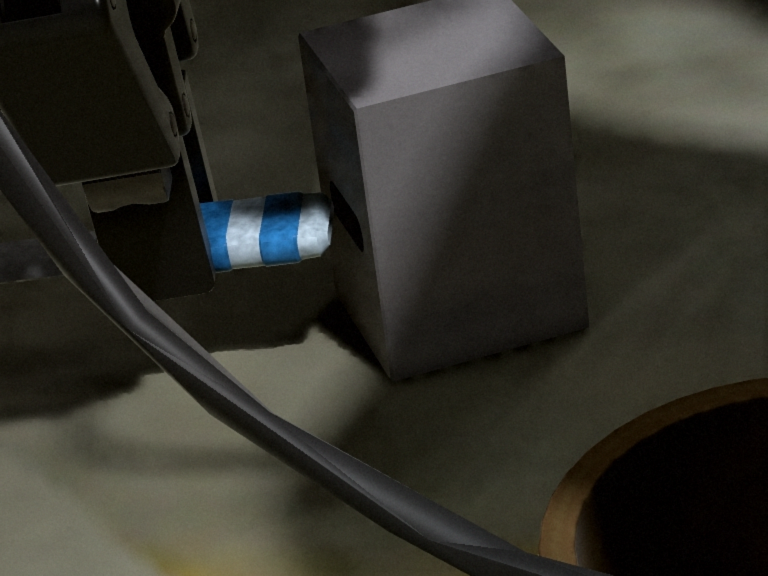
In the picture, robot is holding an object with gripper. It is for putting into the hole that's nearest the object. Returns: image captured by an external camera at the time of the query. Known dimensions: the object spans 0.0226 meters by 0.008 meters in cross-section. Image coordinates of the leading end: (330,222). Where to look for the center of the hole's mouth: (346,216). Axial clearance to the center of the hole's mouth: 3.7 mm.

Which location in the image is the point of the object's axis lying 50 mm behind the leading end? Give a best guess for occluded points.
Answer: (106,250)
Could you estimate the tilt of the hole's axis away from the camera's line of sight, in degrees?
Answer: 78°
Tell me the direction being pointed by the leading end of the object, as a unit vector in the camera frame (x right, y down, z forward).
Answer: [0.98, -0.12, -0.13]
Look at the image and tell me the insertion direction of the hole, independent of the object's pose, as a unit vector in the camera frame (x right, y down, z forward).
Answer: [0.94, -0.25, 0.21]
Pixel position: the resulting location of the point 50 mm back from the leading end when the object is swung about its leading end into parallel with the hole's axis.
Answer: (107,281)
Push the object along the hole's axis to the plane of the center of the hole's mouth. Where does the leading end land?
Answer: (347,218)
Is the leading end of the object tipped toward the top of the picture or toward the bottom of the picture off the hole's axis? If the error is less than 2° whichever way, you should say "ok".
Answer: Down
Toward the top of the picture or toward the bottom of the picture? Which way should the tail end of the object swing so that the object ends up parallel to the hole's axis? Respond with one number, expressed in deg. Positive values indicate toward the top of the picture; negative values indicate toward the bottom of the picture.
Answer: -8
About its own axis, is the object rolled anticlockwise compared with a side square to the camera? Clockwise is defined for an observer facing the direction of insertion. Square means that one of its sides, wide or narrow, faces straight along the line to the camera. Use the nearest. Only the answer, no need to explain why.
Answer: No
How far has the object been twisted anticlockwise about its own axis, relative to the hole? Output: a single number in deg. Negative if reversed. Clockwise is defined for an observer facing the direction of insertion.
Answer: 0
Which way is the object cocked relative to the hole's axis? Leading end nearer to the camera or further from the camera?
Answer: Nearer
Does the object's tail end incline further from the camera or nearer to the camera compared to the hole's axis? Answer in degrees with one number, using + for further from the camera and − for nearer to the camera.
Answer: 20
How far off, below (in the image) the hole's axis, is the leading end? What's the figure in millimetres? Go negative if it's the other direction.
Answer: 0.5
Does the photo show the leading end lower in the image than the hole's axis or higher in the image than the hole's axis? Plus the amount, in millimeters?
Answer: Lower, 0.5 mm
